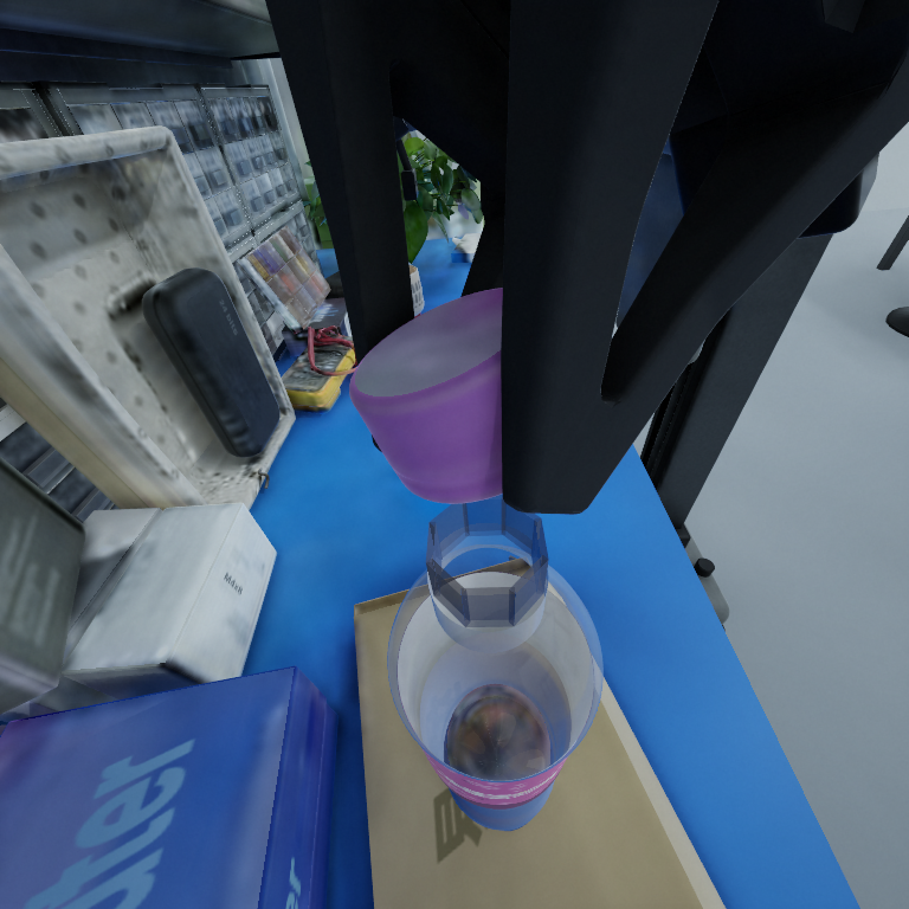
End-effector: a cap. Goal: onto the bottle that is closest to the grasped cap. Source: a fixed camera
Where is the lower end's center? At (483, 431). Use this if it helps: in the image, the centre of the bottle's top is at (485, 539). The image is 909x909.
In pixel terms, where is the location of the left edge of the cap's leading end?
(399, 458)

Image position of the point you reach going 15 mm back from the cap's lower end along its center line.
(445, 350)

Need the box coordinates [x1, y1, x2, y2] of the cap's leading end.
[398, 376, 580, 505]

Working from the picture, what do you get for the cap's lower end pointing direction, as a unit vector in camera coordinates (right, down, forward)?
[0.39, 0.71, 0.58]

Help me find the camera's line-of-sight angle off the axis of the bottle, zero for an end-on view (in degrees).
35°

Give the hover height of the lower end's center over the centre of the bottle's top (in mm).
24.8 mm

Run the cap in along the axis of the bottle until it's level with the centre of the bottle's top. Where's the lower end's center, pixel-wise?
(487, 525)

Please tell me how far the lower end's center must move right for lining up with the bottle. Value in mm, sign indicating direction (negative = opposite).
-0.4

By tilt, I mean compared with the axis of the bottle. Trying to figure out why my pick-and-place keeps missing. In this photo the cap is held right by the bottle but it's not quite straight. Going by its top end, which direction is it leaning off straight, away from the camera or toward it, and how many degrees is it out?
Away from the camera, 3°

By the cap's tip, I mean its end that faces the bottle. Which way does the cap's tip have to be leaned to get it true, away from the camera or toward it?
Away

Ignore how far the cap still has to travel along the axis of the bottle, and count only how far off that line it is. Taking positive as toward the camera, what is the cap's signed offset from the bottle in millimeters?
-3.3 mm

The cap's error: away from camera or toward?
Away from the camera.

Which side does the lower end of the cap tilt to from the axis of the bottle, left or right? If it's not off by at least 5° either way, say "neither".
right

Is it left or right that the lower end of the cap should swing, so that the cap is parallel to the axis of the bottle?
left
